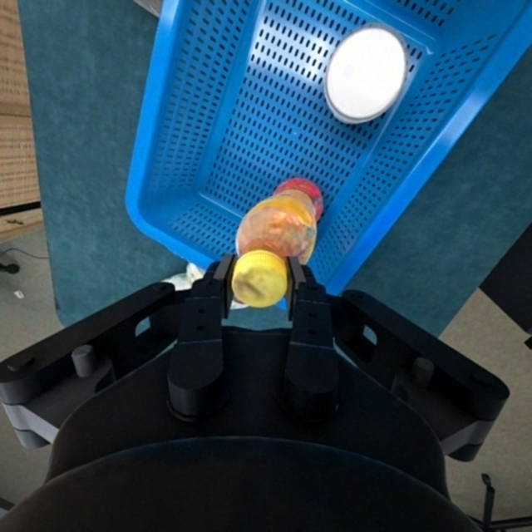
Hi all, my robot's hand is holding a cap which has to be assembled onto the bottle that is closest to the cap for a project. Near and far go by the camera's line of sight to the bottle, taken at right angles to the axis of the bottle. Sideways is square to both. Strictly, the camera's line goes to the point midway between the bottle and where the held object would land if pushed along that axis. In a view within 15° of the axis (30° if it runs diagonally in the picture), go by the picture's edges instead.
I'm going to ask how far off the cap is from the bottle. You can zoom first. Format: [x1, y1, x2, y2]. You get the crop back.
[200, 220, 310, 330]
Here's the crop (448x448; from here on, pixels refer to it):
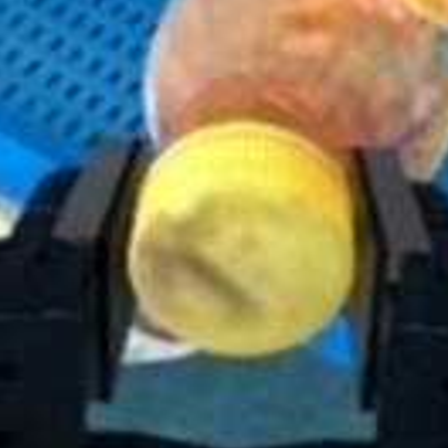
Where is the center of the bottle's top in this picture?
(242, 188)
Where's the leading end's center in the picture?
(245, 216)
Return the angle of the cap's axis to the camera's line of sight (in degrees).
33
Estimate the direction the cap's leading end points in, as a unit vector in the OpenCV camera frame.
[0.00, -0.52, 0.85]
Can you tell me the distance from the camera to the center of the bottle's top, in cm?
17.5 cm
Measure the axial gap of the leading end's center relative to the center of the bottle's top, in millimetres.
21.5
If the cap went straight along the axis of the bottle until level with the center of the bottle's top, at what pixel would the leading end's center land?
(276, 157)
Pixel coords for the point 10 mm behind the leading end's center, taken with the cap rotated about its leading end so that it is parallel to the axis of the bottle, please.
(228, 248)
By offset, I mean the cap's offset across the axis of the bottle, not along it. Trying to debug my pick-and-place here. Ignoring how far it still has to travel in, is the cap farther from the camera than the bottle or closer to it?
Closer
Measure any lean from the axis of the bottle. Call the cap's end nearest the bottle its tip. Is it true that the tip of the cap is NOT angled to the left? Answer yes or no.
no
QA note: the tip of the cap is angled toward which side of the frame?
Left
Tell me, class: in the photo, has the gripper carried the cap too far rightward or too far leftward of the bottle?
It has carried it too far rightward.
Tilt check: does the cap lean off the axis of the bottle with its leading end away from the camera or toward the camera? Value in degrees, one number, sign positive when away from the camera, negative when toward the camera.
-1
